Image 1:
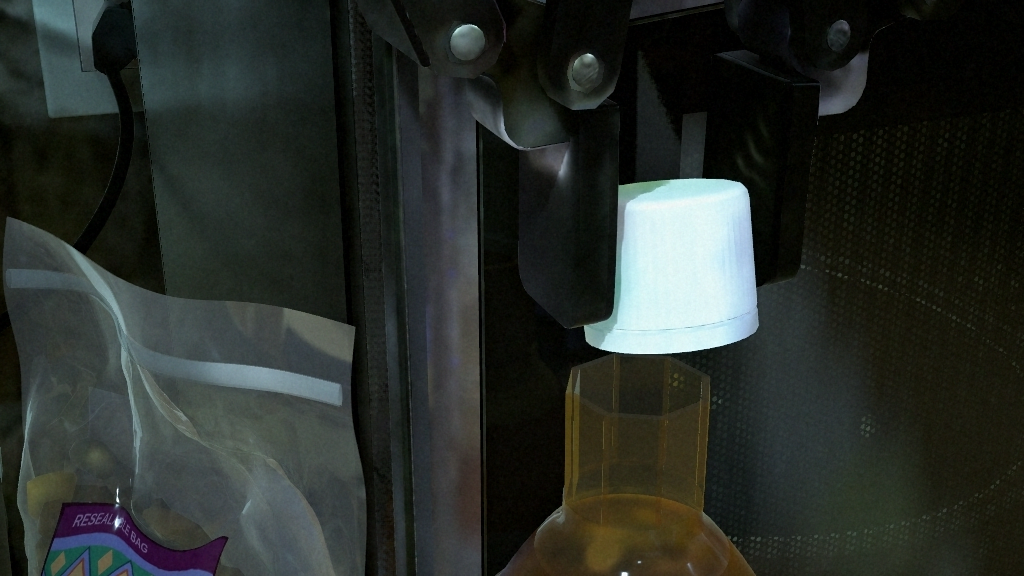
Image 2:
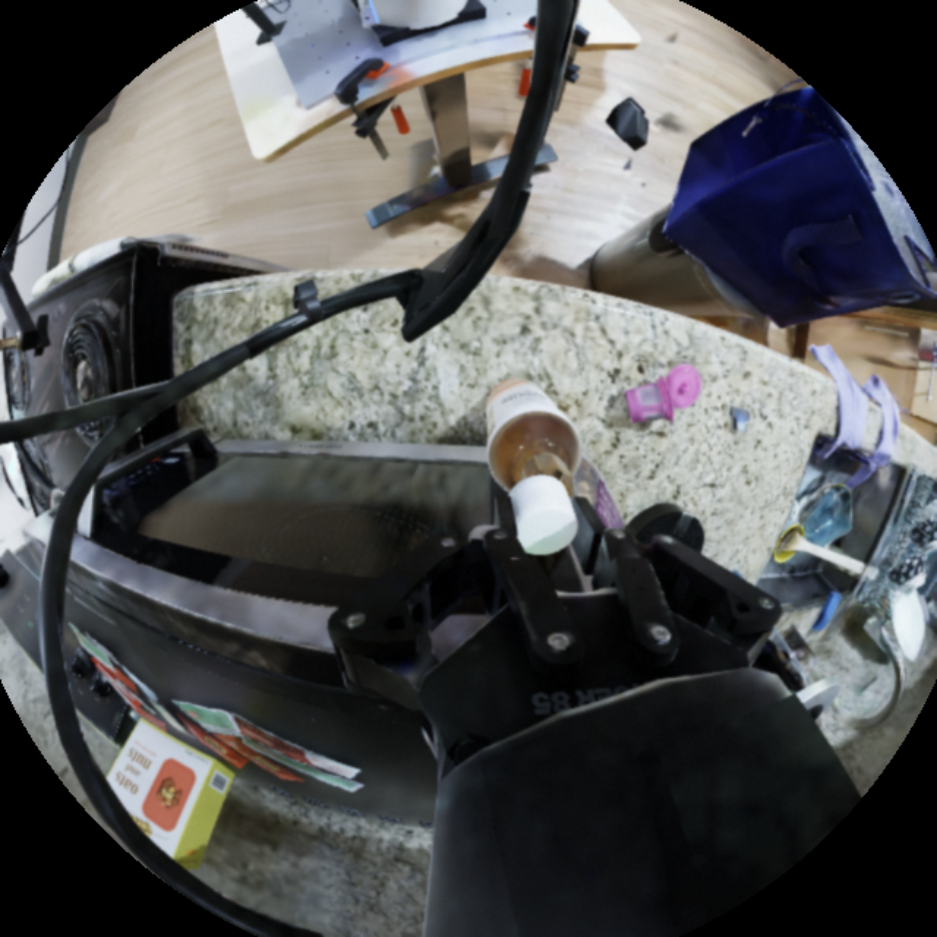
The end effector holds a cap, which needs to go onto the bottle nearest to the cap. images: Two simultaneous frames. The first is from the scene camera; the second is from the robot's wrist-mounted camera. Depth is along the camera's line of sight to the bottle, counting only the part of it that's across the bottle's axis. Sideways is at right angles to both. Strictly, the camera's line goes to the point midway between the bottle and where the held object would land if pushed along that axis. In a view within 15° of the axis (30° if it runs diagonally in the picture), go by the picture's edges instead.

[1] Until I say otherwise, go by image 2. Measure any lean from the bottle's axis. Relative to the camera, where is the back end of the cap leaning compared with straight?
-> Away from the camera

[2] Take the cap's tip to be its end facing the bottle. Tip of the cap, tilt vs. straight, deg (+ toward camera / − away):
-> 12°

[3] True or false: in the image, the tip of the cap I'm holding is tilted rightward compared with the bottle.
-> True

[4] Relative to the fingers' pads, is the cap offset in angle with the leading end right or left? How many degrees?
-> 0°

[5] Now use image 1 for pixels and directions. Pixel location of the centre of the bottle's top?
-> (638, 384)

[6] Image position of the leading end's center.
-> (670, 331)

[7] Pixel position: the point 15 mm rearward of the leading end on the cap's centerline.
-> (664, 246)

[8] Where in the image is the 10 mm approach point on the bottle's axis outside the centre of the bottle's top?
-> (640, 331)

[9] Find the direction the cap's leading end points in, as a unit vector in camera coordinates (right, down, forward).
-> [0.10, 0.98, 0.19]

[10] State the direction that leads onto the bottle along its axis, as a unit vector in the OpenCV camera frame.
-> [0.01, 0.92, 0.38]

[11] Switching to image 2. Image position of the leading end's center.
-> (537, 500)

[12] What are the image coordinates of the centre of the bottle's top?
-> (550, 489)

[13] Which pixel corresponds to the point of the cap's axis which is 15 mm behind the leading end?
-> (540, 520)

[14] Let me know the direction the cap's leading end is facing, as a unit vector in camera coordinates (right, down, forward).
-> [0.04, -0.56, 0.83]

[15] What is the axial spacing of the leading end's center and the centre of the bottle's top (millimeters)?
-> 7

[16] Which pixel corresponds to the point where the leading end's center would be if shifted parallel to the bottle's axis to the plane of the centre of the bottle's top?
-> (535, 494)

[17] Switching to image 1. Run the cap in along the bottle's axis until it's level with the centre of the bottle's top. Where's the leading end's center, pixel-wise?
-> (669, 368)
